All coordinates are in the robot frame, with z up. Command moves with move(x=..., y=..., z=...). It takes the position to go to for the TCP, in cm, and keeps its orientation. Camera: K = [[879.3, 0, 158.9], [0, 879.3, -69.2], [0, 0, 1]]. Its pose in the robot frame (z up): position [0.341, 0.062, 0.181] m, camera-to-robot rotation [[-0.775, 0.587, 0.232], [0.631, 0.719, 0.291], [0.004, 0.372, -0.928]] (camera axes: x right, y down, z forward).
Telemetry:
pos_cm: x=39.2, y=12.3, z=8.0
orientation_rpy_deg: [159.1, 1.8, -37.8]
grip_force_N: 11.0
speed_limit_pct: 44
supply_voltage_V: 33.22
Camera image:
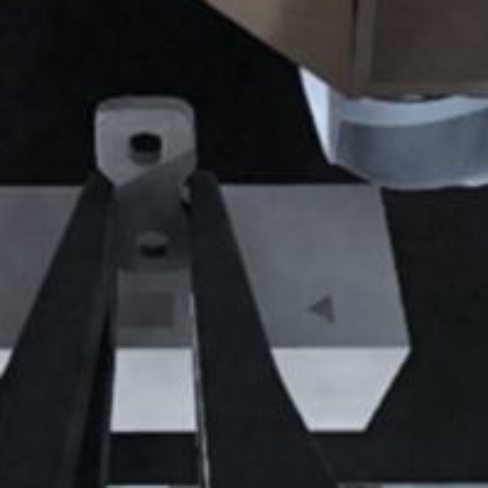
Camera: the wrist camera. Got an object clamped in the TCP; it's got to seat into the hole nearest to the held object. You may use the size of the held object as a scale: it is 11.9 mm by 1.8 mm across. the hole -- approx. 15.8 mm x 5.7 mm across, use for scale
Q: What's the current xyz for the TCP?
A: x=39.2, y=12.3, z=8.0
